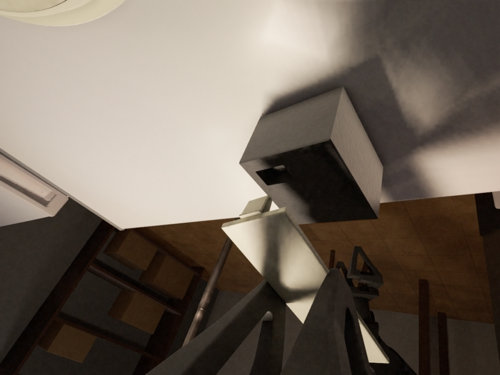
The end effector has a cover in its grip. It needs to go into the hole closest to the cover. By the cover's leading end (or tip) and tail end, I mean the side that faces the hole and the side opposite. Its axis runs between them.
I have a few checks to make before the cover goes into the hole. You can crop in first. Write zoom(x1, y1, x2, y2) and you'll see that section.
zoom(200, 130, 320, 250)
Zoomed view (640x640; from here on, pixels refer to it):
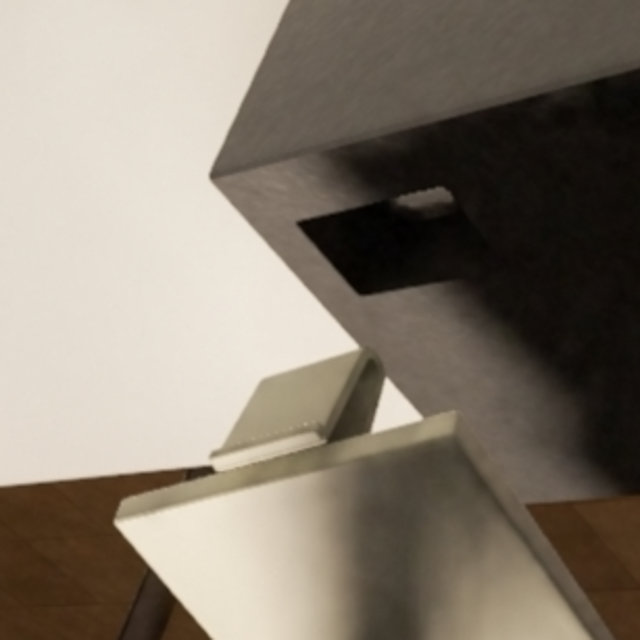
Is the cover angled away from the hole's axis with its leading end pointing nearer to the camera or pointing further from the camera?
Further
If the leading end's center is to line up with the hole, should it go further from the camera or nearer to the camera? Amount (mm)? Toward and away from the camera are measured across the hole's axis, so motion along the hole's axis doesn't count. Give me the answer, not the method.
0 mm
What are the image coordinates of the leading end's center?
(326, 369)
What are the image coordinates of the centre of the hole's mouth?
(399, 245)
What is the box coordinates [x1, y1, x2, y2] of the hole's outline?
[292, 186, 509, 297]
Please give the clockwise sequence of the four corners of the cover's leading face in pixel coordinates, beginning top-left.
(263, 367), (367, 335), (391, 370), (287, 400)
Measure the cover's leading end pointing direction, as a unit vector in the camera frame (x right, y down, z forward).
[0.27, -0.63, 0.73]
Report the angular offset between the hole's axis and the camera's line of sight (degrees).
53
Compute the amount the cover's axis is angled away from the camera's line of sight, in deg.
45
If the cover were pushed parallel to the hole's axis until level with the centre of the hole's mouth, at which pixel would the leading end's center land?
(376, 233)
